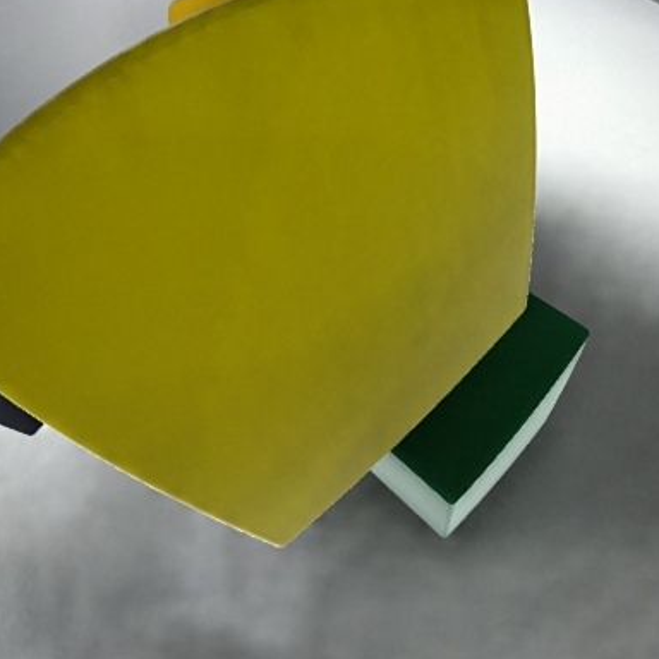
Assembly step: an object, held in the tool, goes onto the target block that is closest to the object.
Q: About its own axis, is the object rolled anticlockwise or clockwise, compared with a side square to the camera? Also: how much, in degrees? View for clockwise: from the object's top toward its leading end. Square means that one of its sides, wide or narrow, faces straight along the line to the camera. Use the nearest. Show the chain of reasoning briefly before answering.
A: Across its leading end, its midline runs from (196, 431) to (412, 246)
Square to the camera, that would run from (183, 399) to (439, 265)
So it's rolled about 17° anticlockwise
So: anticlockwise, 17°
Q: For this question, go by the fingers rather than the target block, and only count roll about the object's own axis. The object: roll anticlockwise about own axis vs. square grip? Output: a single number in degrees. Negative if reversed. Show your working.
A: Across its leading end, its midline runs from (196, 431) to (412, 246)
Square in the fingers, that would run from (195, 430) to (413, 246)
So it's rolled about 0°
So: 0
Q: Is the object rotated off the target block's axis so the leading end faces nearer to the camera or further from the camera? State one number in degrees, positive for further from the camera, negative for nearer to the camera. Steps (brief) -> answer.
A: If it were straight, the object would be seen about 40° from end-on
It's seen about 43° from end-on
Its top leans 43 - 40 = 3° further from the camera, so its leading end points nearer to the camera
So: -3
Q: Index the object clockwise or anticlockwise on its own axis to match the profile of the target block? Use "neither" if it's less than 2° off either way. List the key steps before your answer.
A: Across its leading end, its midline runs from (196, 431) to (412, 246)
Matched to the target block, that would run from (197, 433) to (410, 245)
So it's rolled about 1° clockwise
So: neither
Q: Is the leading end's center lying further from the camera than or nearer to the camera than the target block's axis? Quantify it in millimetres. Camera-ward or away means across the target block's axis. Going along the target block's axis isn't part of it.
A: nearer, 7.0 mm
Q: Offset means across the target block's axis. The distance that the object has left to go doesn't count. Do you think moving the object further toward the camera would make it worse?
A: Yes
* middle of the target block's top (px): (440, 340)
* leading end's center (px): (311, 331)
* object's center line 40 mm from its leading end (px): (192, 105)
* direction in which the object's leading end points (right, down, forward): [0.29, 0.55, 0.78]
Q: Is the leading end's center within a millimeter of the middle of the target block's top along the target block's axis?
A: no
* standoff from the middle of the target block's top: 21.1 mm
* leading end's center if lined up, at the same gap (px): (438, 271)
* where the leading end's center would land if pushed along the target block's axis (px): (338, 391)
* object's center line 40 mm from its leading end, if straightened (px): (205, 104)
